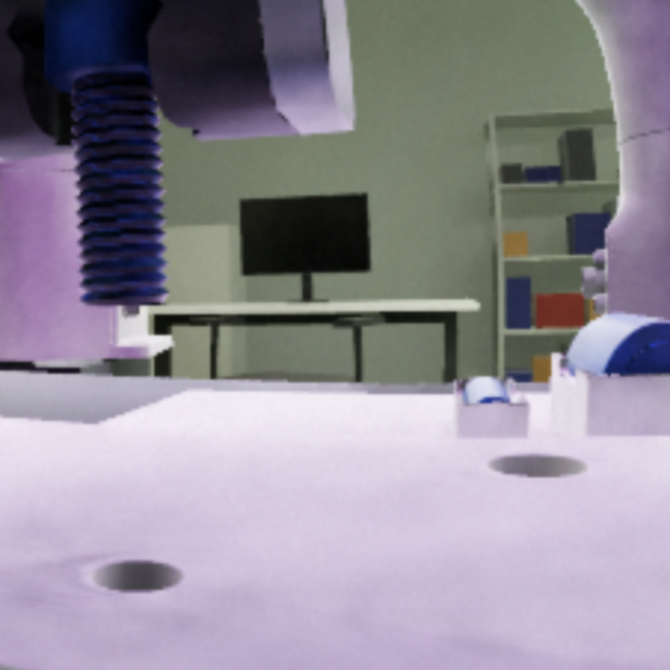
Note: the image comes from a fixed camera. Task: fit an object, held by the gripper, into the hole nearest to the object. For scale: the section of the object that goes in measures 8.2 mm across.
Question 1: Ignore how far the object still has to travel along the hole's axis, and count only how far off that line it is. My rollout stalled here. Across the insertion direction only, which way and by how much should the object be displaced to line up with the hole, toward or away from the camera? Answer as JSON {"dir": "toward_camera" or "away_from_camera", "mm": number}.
{"dir": "away_from_camera", "mm": 4.2}

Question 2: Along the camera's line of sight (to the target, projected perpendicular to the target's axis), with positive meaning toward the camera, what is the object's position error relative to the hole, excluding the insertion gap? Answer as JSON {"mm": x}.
{"mm": 4.2}

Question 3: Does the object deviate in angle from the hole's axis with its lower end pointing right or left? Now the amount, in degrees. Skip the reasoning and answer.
0°

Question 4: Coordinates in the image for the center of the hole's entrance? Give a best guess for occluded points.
(137, 574)

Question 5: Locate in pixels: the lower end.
(123, 305)

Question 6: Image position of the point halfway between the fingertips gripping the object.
(125, 150)

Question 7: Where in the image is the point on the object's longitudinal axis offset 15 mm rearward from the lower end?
(120, 138)

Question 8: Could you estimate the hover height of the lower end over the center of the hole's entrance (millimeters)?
26.8

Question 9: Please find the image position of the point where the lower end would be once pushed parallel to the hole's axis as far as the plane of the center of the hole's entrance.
(123, 590)

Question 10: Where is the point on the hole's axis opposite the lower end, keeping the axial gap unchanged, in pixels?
(137, 304)

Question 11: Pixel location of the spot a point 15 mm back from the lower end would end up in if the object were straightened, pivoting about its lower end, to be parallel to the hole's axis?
(120, 139)
